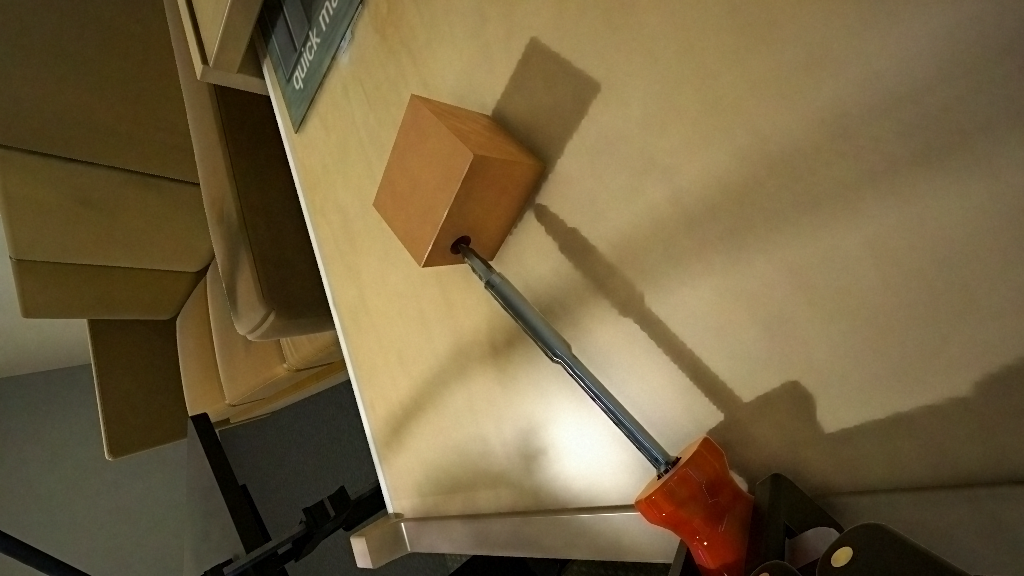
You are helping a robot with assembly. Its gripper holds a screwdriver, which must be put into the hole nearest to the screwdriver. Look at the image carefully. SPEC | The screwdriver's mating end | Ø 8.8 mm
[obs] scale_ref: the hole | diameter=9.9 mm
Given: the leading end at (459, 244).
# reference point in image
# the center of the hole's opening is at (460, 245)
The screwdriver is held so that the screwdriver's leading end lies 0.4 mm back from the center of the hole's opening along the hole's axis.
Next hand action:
Tilt the screwdriver's tail end 2 degrees to the left, pivoting on its leading end. Move the screwdriver 1.7 mm further from the camera. Then guide it straight in.
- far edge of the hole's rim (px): (465, 250)
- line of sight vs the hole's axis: 56 degrees
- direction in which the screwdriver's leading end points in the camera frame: [-0.63, -0.66, 0.40]
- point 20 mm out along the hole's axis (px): (489, 278)
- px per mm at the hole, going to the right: 2.5
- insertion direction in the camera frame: [-0.60, -0.68, 0.42]
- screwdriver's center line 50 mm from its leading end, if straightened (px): (538, 336)
